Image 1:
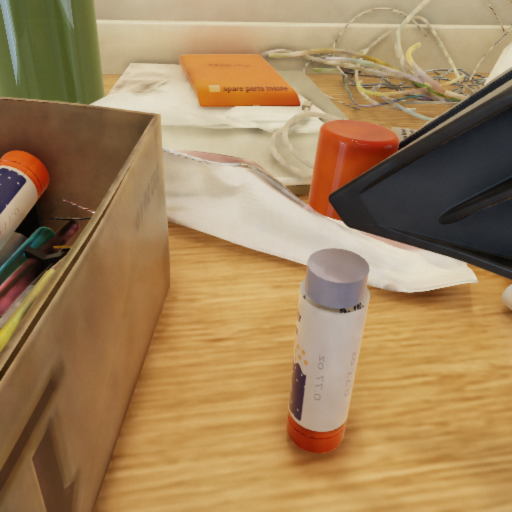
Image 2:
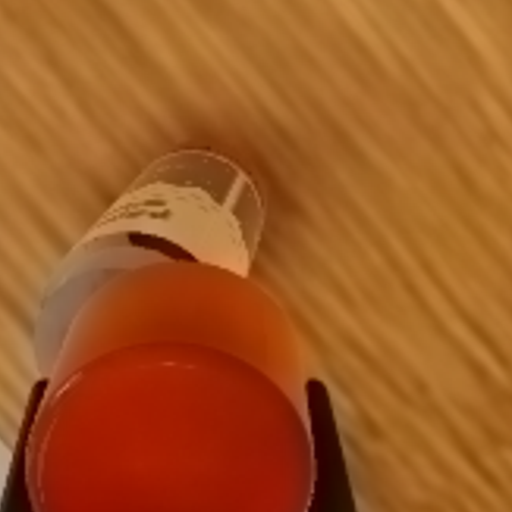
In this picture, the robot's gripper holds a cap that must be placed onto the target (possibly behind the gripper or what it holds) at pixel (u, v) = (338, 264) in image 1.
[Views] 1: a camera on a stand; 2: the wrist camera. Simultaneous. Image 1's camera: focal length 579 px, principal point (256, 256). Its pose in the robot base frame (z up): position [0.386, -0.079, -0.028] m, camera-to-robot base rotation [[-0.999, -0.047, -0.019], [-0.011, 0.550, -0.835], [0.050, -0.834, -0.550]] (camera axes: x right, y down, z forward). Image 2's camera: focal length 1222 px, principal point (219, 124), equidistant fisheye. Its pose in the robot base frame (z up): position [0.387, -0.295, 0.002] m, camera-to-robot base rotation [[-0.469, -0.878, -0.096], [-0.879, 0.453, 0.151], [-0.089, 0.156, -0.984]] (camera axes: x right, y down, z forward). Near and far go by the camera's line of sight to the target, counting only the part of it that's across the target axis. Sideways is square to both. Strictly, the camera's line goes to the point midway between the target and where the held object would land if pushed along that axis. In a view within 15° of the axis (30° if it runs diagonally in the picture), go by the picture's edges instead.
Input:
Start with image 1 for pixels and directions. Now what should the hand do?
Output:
Swing the cap's tail end 2° left and 5° toward the camera, pivoting on its leading end. Move the cap 10.9 mm toward the camera. Then guide it straight on.
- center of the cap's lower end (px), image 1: (346, 206)
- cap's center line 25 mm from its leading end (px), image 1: (359, 137)
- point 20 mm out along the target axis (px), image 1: (346, 215)
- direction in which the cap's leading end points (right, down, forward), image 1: [-0.10, 0.87, 0.48]
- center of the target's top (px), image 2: (117, 349)
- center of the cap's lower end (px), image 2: (181, 374)
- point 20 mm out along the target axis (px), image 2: (87, 408)
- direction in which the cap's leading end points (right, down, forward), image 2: [-0.01, -0.17, 0.99]
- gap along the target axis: 17.6 mm
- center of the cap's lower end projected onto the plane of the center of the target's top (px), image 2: (198, 325)
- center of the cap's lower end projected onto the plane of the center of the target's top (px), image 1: (339, 248)
